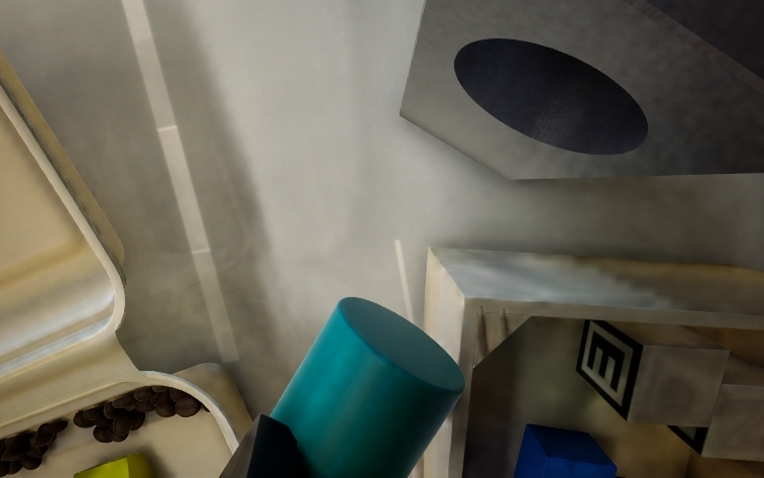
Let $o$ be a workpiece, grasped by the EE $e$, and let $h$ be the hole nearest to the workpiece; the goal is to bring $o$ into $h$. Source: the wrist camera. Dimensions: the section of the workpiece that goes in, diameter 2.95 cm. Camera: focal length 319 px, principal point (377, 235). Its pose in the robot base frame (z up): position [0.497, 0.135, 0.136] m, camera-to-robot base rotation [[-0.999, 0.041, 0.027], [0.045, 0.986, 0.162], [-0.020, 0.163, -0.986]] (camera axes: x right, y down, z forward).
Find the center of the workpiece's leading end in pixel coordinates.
(402, 337)

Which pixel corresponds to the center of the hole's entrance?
(538, 105)

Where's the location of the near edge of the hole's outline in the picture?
(568, 54)

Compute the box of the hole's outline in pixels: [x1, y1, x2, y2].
[453, 39, 648, 154]

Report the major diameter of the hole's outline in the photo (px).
206

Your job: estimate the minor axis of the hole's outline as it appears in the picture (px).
91

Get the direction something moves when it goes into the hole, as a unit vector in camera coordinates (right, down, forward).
[0.50, -0.85, -0.15]

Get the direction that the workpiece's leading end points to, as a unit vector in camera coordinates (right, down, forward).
[0.51, -0.86, -0.07]

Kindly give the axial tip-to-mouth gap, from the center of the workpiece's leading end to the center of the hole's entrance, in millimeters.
50.9

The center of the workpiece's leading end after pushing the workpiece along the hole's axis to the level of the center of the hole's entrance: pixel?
(549, 105)

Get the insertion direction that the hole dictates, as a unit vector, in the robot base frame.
[-0.54, -0.84, 0.00]

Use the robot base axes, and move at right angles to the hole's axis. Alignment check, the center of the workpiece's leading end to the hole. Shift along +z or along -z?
-z

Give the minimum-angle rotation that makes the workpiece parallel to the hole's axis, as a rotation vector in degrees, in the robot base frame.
[-4, 2, 1]

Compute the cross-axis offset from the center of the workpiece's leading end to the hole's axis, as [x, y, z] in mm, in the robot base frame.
[1.0, -0.6, -2.1]

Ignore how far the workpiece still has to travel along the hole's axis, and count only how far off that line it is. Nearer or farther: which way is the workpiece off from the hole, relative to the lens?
Nearer

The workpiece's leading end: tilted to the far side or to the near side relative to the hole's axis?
far side

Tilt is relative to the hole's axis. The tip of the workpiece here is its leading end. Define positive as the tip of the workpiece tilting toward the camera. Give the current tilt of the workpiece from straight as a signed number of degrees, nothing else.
-5
